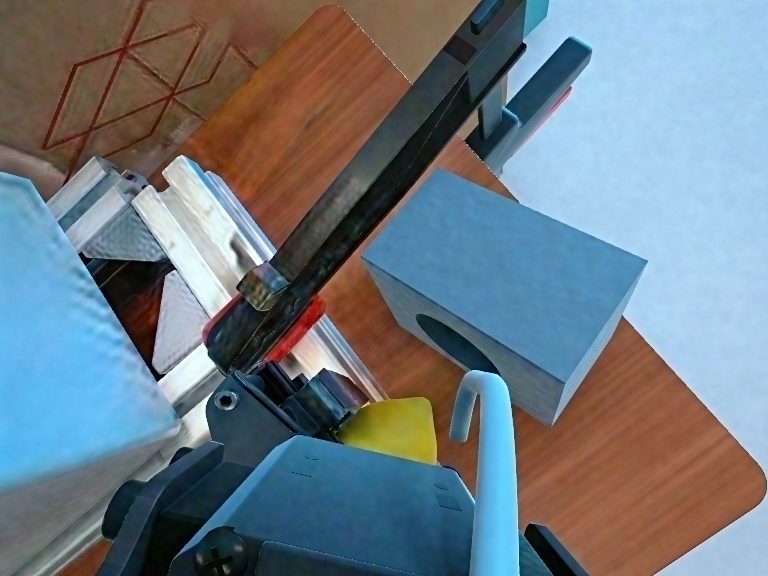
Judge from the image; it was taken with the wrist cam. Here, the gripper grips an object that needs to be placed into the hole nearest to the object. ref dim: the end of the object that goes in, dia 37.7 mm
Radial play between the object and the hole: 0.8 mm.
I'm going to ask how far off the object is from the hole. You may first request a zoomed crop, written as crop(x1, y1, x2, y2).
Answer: crop(360, 290, 580, 510)
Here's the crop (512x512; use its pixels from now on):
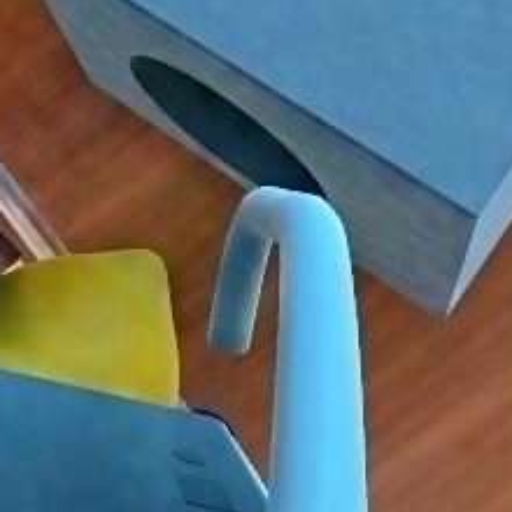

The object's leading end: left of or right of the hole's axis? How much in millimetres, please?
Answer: right, 3.0 mm

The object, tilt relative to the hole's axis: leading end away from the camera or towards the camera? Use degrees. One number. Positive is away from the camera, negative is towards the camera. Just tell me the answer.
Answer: 0
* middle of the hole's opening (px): (225, 133)
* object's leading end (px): (156, 254)
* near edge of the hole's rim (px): (241, 109)
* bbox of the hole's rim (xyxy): [129, 55, 327, 210]
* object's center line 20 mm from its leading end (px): (79, 354)
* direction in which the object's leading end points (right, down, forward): [0.64, -0.74, 0.22]
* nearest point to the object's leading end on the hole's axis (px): (143, 240)
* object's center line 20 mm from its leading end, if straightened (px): (80, 355)
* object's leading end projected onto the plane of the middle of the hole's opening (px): (235, 149)
